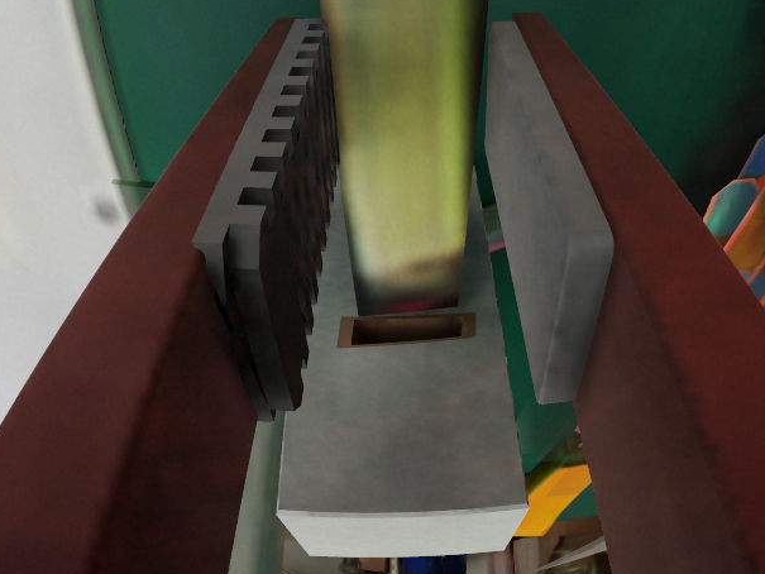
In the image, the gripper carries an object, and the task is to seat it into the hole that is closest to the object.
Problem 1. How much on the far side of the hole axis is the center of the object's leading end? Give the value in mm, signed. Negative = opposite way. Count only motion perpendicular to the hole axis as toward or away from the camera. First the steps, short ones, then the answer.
Leading end at (408, 305), hole at (407, 331)
Gap along the axis ≈ 0.6 mm
Pushed straight in, it lands at (409, 307)
Its miss has a component of 24.2 px to the far side
Scale that way ≈ 4.54 px/mm
Offset = 24.2 / 4.54 = 5.3 mm
Answer: +5.3
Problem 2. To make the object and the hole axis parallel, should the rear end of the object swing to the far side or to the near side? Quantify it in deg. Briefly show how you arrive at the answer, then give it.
If it were straight, the object would be seen about 35° from end-on
It's seen about 34° from end-on
Its rear end leans 35 - 34 = 1° to the near side, so its leading end points to the far side
Answer: 1 deg to the far side
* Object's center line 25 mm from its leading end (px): (406, 214)
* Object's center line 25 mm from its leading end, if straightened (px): (406, 212)
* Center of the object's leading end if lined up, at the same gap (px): (407, 329)
